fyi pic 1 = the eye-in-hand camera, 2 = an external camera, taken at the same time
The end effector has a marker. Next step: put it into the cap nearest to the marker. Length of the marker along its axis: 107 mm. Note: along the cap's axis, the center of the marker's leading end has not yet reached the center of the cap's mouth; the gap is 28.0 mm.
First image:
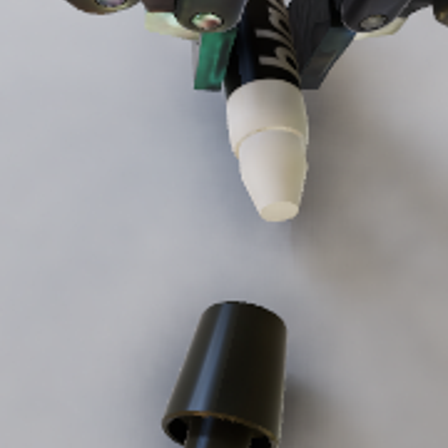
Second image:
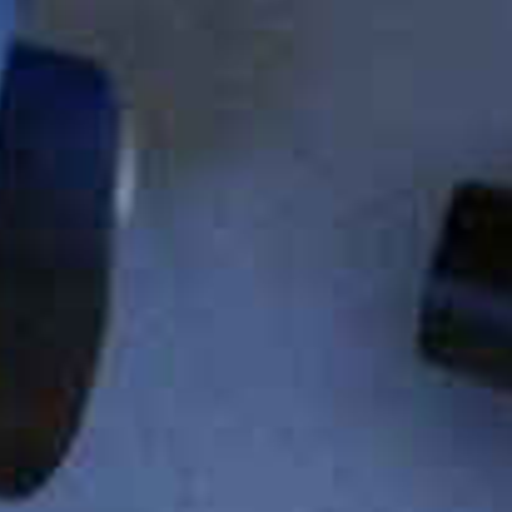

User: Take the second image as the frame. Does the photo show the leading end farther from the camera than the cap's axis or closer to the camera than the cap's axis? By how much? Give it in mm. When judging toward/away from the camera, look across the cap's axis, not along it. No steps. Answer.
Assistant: Farther, 0.9 mm
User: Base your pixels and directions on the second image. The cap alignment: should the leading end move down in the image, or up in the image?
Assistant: Down
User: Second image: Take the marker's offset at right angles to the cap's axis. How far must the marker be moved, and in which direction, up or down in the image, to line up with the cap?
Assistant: 2.5 mm down
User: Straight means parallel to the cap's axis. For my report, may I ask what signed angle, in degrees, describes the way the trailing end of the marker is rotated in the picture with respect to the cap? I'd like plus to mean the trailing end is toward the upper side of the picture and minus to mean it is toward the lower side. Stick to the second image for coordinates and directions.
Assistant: -8.4°
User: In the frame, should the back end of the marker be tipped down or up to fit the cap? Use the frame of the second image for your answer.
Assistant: up
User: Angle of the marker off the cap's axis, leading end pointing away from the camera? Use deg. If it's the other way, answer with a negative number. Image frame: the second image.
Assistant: +15.5
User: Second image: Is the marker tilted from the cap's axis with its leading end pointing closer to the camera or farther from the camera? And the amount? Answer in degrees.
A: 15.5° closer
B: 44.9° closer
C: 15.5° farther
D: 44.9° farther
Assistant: C
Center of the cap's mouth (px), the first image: [243, 325]
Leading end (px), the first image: [279, 211]
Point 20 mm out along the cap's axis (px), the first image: [260, 240]
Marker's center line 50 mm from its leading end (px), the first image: [255, 39]
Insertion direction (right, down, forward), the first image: [-0.26, 0.68, -0.68]
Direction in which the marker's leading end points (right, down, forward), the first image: [0.00, 0.81, -0.58]
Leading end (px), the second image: [133, 167]
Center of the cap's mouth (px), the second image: [439, 271]
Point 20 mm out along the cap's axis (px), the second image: [213, 217]
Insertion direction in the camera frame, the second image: [0.96, 0.24, -0.10]
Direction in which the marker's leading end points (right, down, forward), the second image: [0.99, 0.07, 0.15]
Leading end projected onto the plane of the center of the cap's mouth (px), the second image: [446, 242]
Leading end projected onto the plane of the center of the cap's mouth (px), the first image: [258, 327]
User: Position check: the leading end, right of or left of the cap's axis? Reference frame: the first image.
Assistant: Right
